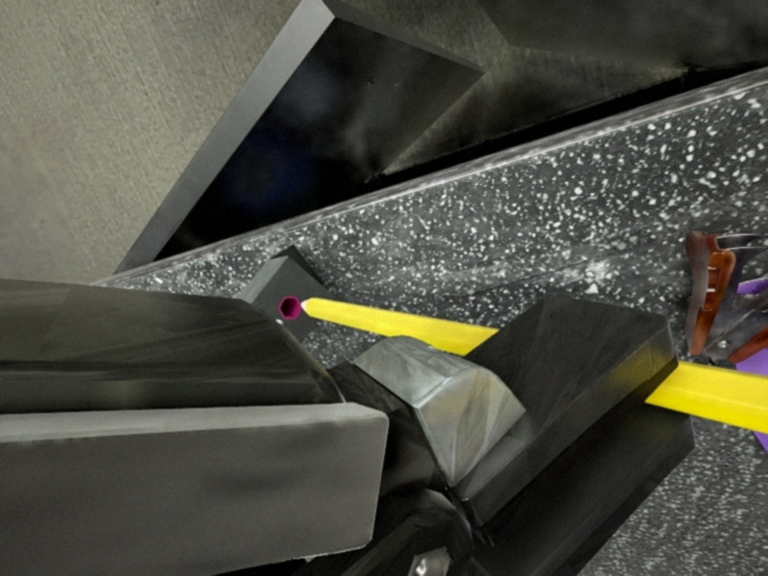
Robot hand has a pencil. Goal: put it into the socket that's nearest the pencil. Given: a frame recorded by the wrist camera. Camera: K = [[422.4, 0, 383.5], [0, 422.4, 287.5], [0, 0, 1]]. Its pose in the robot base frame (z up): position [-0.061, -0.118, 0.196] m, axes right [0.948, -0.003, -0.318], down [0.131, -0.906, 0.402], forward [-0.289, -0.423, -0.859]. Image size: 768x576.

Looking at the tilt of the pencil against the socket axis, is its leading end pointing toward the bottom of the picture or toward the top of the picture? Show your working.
Leading end at (299, 303)
50 mm back along its center line: (373, 319)
If it were straight, that would be at (367, 306)
The difference has a component of 12.9 px toward the bottom of the picture
At about 3.48 px/mm, that's 12.9 / 3.48 = 3.7 mm
Its tail end leans asin(3.7 / 50) = 4° that way, so its leading end points toward the top of the picture
So: up
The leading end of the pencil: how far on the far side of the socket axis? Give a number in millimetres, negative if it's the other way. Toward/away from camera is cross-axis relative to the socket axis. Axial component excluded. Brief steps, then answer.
Leading end at (299, 303), socket at (290, 307)
Gap along the axis ≈ 27.1 mm
Pushed straight in, it lands at (275, 302)
Its miss has a component of 15.1 px nearer to the camera
Scale that way ≈ 2.18 px/mm
Offset = 15.1 / 2.18 = 6.9 mm
So: -6.9
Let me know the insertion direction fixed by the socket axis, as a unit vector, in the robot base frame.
[-0.77, -0.36, -0.53]
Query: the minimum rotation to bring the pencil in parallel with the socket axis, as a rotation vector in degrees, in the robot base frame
[-2, -1, 4]
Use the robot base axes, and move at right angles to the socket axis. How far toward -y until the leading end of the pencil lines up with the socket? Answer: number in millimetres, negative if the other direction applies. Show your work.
Move toward the bottom of the picture ≈ 1.8 mm, along [0.10, -0.88, 0.46]
Move further from the camera ≈ 6.9 mm, along [0.64, -0.30, -0.71]
y: 1.8 × -0.88 + 6.9 × -0.3 = -3.7 mm
So: +3.7
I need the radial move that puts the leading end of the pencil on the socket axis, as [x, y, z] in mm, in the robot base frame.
[4.6, -3.7, -4.1]
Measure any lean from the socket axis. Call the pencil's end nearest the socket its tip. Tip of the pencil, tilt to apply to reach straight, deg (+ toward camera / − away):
-2°
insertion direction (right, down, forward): [-0.56, 0.02, 0.83]
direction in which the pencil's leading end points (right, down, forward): [-0.58, -0.06, 0.81]
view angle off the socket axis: 21 degrees
